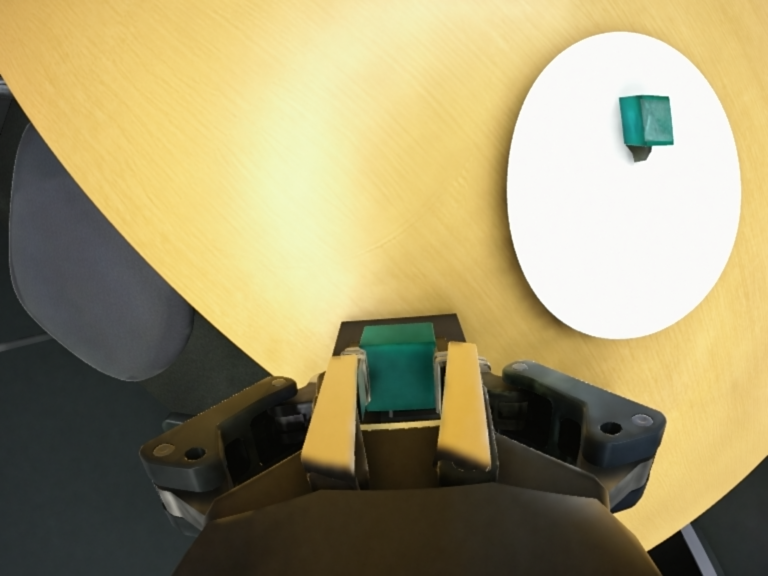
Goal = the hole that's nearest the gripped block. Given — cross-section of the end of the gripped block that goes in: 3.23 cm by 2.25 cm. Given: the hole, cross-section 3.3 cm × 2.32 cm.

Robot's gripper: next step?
Swing the gripped block's back end 7° towards the camera, pivoting on its leading end. Shift the gripped block 0.010 m right and 0.002 m away from the camera. Then guide it straight in.

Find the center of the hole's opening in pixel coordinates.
(423, 399)

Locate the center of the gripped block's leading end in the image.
(402, 397)

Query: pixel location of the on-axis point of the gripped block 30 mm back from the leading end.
(397, 341)

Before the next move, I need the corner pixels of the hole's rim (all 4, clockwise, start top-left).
(389, 387), (453, 382), (459, 412), (389, 417)

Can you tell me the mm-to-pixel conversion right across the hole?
2.0

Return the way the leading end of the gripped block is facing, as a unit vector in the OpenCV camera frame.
[0.09, 0.96, 0.27]

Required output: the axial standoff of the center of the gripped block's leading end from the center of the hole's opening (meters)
0.004 m

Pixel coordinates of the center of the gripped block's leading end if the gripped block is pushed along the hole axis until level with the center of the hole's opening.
(402, 403)
